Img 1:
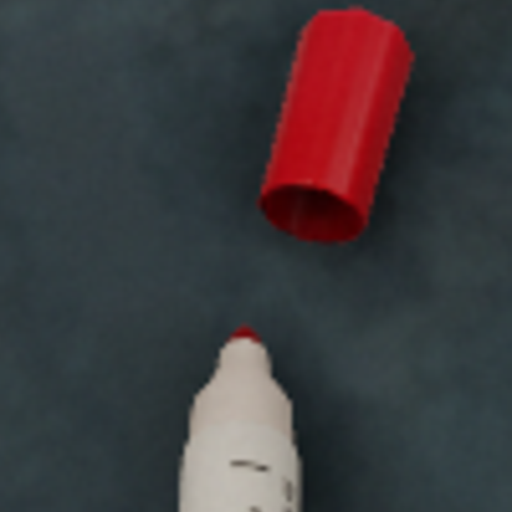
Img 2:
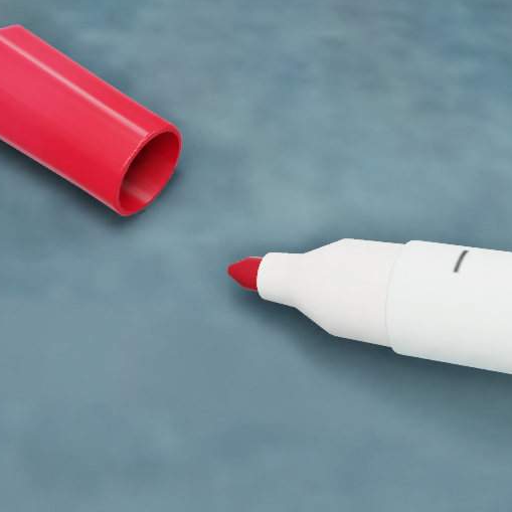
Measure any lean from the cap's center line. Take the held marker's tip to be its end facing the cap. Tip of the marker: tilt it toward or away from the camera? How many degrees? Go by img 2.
Toward, 13°
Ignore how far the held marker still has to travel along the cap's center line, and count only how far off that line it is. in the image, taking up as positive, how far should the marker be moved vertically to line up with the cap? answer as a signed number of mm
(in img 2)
+5.5 mm
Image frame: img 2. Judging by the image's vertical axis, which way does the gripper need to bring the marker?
Up
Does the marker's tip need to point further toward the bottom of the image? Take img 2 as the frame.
No
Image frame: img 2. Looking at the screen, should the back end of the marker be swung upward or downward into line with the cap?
downward
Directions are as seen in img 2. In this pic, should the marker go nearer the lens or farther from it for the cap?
Farther
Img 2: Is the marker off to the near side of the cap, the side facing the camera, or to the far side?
near
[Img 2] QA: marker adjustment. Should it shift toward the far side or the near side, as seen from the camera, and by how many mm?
Far side, 0.7 mm
